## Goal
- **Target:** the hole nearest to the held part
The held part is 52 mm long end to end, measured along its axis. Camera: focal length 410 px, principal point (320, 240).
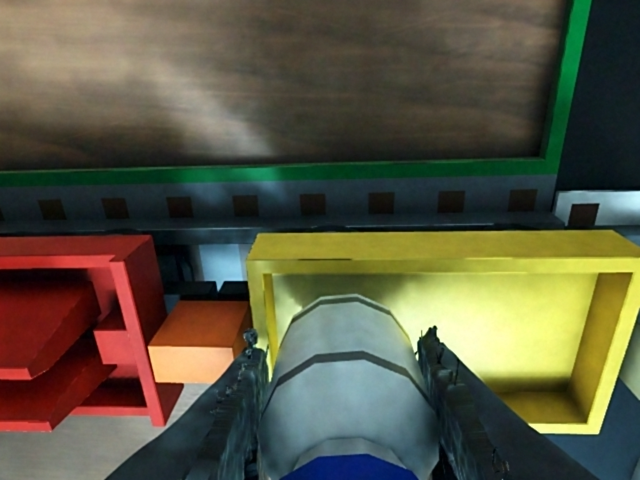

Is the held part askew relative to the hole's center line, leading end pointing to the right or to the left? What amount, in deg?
left, 2 degrees

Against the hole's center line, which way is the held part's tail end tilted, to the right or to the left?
right

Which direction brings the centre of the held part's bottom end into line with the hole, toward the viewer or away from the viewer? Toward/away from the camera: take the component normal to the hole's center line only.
away

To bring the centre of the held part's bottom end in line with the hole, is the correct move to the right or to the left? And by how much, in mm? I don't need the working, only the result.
right, 22.9 mm

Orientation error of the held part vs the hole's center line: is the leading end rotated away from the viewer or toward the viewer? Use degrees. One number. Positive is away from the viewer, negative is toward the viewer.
7

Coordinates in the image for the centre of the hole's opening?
(435, 353)

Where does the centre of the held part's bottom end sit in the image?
(345, 353)

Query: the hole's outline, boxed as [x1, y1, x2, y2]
[261, 271, 635, 424]

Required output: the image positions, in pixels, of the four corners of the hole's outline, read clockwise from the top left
(261, 273), (635, 271), (588, 424), (276, 419)

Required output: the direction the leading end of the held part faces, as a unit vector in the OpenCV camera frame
[0.04, -0.27, 0.96]

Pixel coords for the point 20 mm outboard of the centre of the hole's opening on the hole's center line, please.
(454, 413)

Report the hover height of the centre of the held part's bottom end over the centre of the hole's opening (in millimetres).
4.8 mm

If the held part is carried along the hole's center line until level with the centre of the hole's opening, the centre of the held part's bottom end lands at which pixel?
(344, 341)

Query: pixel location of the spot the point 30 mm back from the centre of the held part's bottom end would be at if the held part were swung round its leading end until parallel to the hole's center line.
(346, 458)
